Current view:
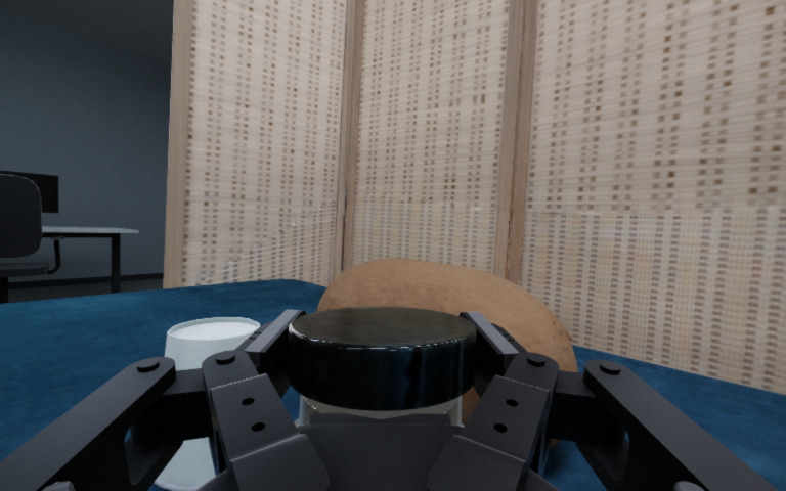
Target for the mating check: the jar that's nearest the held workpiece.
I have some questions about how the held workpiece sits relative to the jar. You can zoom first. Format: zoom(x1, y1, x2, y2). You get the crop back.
zoom(180, 151, 520, 491)
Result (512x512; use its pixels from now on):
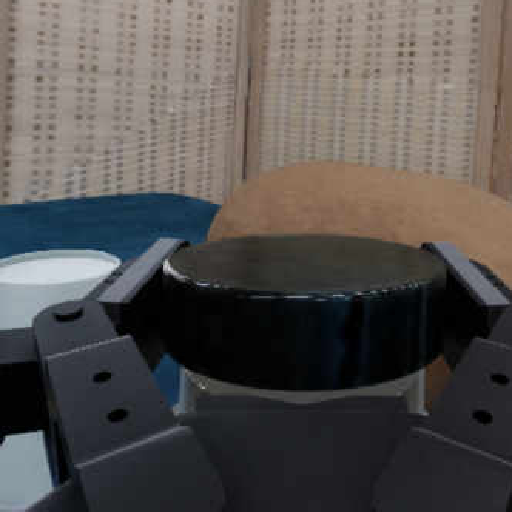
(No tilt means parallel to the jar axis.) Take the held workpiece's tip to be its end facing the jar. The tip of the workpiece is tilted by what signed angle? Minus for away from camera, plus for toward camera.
+3°
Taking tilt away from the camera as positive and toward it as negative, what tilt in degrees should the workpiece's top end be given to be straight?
-3°
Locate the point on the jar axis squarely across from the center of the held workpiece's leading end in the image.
[305, 324]
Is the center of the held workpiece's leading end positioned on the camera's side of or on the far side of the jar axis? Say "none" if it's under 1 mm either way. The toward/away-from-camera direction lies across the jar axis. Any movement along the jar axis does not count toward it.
camera's side
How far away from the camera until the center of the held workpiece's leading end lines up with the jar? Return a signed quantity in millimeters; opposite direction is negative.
+3.3
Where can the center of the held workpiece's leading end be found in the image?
[304, 329]
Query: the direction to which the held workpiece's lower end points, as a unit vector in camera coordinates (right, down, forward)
[-0.02, 1.00, 0.01]
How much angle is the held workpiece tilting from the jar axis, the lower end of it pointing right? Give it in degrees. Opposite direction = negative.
+1
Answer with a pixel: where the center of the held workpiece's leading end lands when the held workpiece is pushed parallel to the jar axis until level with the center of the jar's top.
[303, 354]
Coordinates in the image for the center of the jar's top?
[304, 349]
